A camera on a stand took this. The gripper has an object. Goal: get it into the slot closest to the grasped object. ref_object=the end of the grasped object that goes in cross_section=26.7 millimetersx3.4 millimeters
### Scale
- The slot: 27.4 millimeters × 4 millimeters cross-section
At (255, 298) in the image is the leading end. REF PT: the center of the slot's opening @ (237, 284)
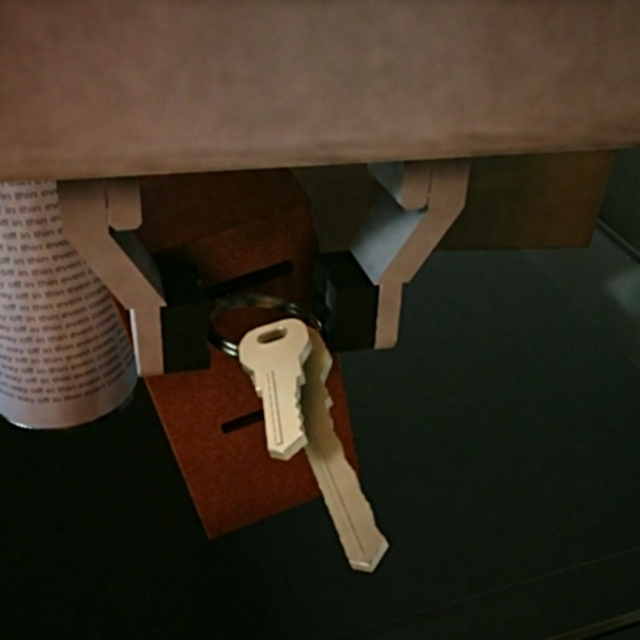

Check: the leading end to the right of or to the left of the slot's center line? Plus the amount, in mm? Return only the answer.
2.4 mm right
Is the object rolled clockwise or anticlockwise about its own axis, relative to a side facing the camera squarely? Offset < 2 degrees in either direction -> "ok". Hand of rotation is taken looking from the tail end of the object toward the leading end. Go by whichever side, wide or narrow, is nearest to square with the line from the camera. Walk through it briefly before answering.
Across its leading end, its midline runs from (229, 296) to (281, 299)
Square to the camera, that would run from (230, 306) to (280, 290)
So it's rolled about 24° clockwise
Answer: Clockwise
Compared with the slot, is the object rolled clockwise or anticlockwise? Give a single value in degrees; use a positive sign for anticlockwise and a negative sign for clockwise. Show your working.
Across its leading end, its midline runs from (229, 296) to (281, 299)
Matched to the slot, that would run from (229, 305) to (281, 291)
So it's rolled about 22° clockwise
Answer: -22
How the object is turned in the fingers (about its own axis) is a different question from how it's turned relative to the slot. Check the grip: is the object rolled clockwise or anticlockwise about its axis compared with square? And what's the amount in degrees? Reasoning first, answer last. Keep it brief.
Across its leading end, its midline runs from (229, 296) to (281, 299)
Square in the fingers, that would run from (228, 300) to (281, 296)
So it's rolled about 9° clockwise
Answer: 9 degrees clockwise
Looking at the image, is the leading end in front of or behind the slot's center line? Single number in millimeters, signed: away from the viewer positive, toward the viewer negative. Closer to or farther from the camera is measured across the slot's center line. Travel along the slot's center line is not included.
+4.1
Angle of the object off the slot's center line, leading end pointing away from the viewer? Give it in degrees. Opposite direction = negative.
+8
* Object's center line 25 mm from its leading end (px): (274, 358)
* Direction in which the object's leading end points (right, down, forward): [-0.22, -0.51, 0.83]
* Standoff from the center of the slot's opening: 2.3 mm
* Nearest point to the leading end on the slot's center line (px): (239, 290)
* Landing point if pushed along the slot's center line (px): (252, 292)
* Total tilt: 9 degrees
